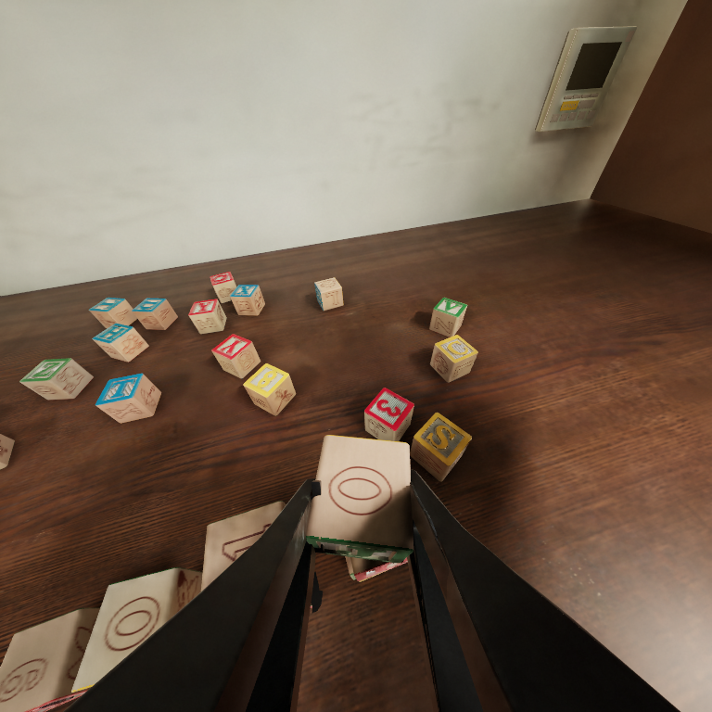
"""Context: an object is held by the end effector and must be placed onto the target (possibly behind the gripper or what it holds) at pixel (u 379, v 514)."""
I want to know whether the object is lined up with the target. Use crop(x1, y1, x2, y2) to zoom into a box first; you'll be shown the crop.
crop(260, 440, 490, 670)
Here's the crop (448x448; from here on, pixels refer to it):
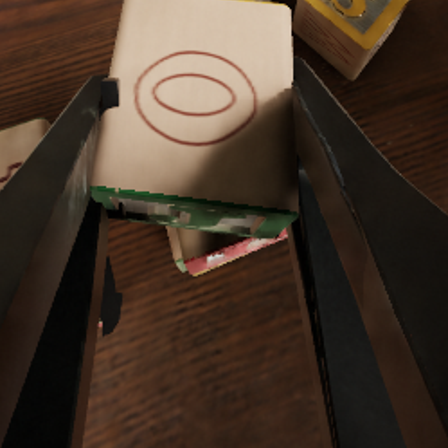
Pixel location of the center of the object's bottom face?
(196, 134)
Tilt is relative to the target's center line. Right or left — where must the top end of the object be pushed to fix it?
It must be pushed to the left.
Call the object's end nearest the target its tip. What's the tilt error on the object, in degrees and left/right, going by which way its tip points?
3° left
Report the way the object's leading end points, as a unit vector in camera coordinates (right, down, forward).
[-0.01, 0.69, 0.72]
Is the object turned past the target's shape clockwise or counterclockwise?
clockwise
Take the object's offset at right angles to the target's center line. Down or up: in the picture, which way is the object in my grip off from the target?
up
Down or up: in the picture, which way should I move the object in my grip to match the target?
down
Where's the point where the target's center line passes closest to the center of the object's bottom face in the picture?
(233, 139)
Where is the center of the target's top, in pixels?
(233, 143)
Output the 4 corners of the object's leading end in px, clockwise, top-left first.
(136, 50), (270, 64), (272, 240), (107, 218)
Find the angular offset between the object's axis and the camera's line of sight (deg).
13°
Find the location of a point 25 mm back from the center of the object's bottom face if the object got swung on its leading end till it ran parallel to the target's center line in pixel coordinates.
(191, 93)
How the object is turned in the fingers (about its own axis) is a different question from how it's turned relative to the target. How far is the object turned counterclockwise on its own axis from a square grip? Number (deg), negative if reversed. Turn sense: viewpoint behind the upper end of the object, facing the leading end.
-8
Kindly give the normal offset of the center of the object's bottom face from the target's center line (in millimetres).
7.4 mm
